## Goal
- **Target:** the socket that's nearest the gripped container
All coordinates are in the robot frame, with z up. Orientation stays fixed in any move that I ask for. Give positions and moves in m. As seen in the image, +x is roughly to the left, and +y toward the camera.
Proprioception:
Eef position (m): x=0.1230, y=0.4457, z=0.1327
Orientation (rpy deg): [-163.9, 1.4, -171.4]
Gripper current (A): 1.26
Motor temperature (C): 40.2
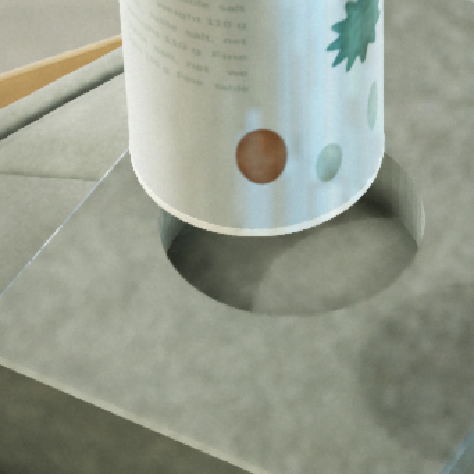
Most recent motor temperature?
40.2 C
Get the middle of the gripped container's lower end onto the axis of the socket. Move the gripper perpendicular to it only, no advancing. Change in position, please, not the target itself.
x=-0.0066, y=-0.0123, z=0.0000
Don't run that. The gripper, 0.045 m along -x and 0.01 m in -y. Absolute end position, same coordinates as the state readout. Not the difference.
x=0.0780, y=0.4357, z=0.1327
